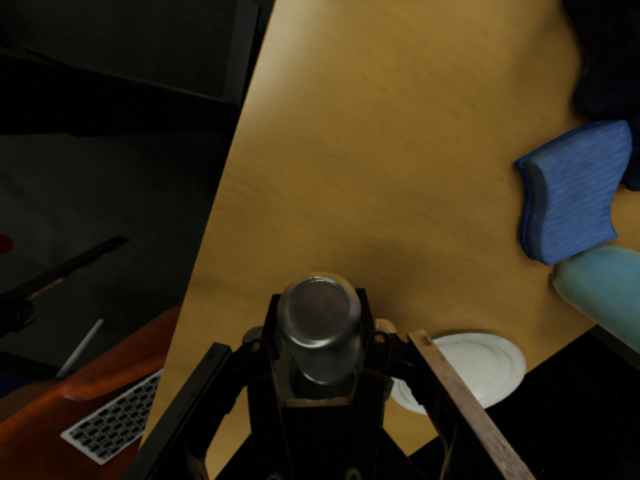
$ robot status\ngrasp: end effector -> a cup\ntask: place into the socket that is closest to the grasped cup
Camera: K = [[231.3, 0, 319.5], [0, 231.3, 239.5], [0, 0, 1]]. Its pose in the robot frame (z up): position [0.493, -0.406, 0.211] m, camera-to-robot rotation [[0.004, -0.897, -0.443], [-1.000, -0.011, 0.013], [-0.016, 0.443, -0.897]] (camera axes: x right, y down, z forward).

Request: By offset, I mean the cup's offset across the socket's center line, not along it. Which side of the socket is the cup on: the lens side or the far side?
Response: the far side
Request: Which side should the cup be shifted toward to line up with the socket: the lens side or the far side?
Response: the lens side
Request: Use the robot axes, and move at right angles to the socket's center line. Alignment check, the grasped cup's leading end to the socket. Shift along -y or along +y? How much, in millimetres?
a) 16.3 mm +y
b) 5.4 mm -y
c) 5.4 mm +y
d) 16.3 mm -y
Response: c
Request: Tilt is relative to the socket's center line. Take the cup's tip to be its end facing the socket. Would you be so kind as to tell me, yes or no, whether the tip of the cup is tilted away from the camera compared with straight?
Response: Yes
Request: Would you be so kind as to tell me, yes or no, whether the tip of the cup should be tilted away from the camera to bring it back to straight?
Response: No
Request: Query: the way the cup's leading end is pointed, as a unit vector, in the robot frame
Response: [-0.92, -0.09, -0.38]
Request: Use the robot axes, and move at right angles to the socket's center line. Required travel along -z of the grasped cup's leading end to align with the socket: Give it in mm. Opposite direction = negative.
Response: -12.9
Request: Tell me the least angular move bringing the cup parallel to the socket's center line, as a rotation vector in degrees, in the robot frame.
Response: [-1, 6, 1]
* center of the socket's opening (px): (321, 369)
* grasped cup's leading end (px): (326, 347)
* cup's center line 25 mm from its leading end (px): (324, 337)
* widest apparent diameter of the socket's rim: 74 px
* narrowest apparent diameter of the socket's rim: 67 px
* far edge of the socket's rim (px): (314, 337)
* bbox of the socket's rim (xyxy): [288, 337, 355, 410]
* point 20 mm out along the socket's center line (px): (319, 361)
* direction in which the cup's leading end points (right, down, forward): [0.09, 0.66, 0.75]
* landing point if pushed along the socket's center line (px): (327, 353)
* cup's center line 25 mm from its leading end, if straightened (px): (324, 334)
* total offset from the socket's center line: 14.7 mm
